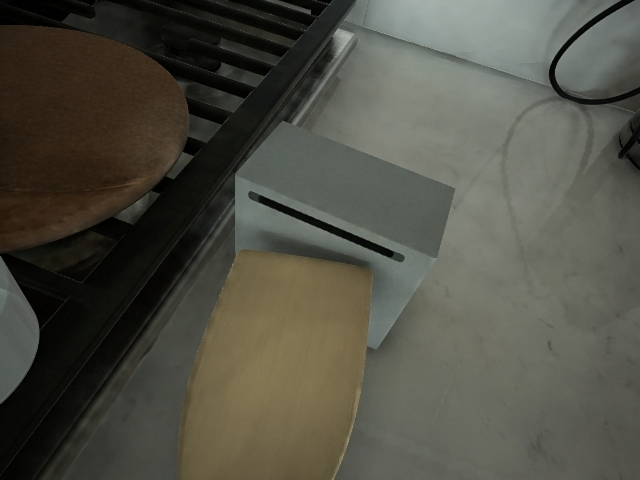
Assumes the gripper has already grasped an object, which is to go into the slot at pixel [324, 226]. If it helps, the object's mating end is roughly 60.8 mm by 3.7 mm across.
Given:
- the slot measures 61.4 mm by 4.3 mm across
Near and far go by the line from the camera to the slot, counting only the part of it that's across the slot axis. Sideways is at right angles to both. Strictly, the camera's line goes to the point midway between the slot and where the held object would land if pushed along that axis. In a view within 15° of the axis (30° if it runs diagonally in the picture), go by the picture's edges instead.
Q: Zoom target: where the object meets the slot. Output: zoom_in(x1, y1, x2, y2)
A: zoom_in(130, 120, 480, 470)
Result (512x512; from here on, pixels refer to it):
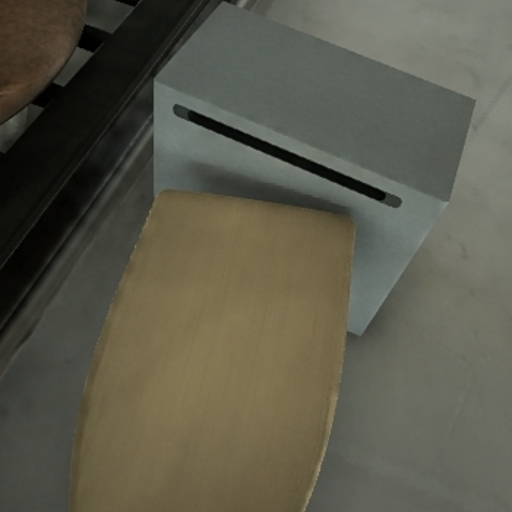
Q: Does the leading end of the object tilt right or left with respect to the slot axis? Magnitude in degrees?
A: 13° left
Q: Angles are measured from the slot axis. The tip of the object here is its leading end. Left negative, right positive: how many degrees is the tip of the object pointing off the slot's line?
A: -13°
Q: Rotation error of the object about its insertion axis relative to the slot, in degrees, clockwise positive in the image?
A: -9
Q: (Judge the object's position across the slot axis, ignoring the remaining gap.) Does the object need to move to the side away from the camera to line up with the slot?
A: No
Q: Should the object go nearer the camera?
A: Yes
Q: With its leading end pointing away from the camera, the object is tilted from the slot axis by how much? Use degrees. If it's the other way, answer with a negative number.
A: -3
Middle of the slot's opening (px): x=284, y=155
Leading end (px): x=256, y=201
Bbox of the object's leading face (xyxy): [166, 185, 348, 217]
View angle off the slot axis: 49°
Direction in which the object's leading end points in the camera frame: [0.18, -0.80, 0.57]
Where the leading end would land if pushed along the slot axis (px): x=266, y=183
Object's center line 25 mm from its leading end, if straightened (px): x=219, y=266
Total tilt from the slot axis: 14°
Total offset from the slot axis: 16 mm
